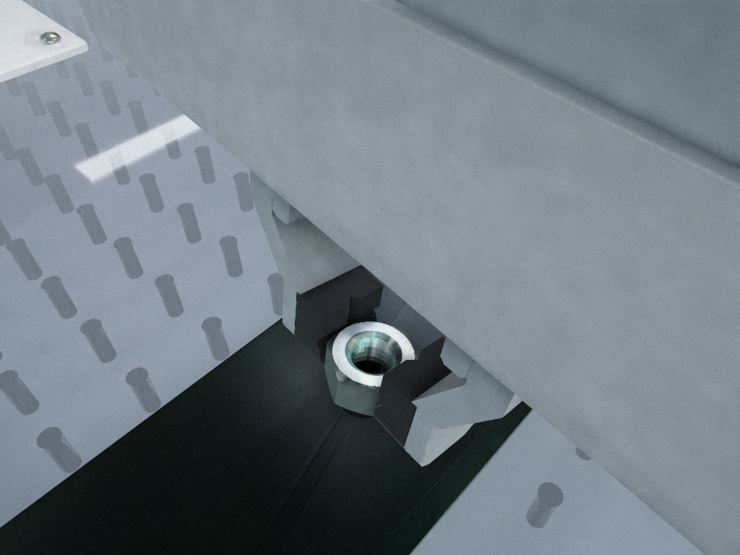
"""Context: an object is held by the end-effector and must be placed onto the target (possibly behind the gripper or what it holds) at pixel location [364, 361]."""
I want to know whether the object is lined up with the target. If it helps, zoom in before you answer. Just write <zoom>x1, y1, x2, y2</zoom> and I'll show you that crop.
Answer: <zoom>300, 320, 440, 460</zoom>
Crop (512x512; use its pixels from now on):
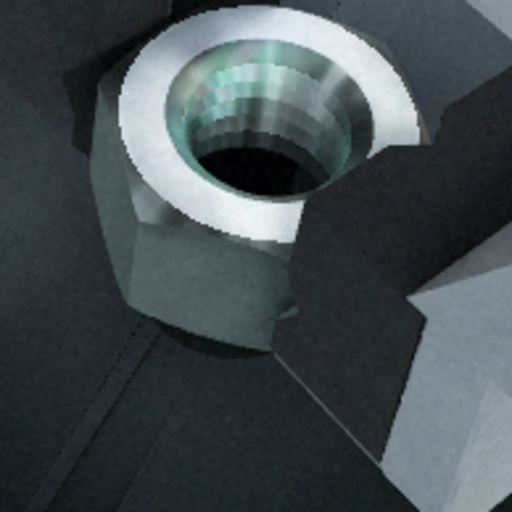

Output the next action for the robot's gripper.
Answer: Swing the object's tail end 6° left and 5° closer to the camera, pivoting on its lower end. Move the object 7.2 mm farther from the camera. Then push it straight on.

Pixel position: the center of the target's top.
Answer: (237, 149)

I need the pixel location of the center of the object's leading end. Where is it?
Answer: (249, 220)

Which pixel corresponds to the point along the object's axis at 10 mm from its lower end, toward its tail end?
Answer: (269, 119)

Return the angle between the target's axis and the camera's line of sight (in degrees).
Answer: 34°

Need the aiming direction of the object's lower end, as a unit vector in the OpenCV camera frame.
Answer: [-0.12, 0.73, 0.67]

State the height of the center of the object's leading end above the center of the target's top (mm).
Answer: 2.7 mm

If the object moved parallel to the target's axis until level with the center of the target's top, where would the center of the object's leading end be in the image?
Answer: (248, 242)

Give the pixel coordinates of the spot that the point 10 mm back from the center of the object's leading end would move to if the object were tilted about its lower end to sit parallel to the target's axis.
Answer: (250, 130)

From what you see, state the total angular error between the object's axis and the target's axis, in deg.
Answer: 8°
